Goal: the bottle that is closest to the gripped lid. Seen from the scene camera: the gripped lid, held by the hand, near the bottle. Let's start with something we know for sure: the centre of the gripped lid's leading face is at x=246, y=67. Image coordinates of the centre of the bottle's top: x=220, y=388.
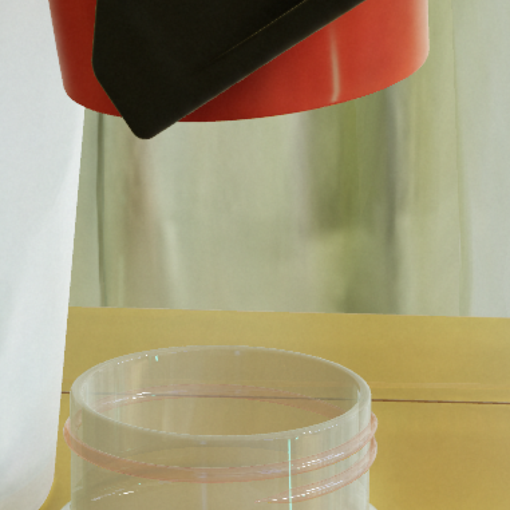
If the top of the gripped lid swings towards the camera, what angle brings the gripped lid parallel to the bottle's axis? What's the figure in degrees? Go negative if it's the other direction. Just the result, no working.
-3

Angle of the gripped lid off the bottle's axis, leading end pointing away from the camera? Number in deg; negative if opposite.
3

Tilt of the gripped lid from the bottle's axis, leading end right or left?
Right

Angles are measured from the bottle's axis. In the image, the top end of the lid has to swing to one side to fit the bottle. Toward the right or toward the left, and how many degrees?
Toward the right, 6°

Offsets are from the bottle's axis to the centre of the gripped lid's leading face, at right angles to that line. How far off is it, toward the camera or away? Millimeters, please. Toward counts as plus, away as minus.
+9.1 mm

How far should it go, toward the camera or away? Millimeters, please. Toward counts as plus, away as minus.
-9.1 mm
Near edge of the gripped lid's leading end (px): x=247, y=120
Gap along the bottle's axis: 50.0 mm
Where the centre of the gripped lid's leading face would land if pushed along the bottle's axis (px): x=242, y=408
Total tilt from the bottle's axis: 7°
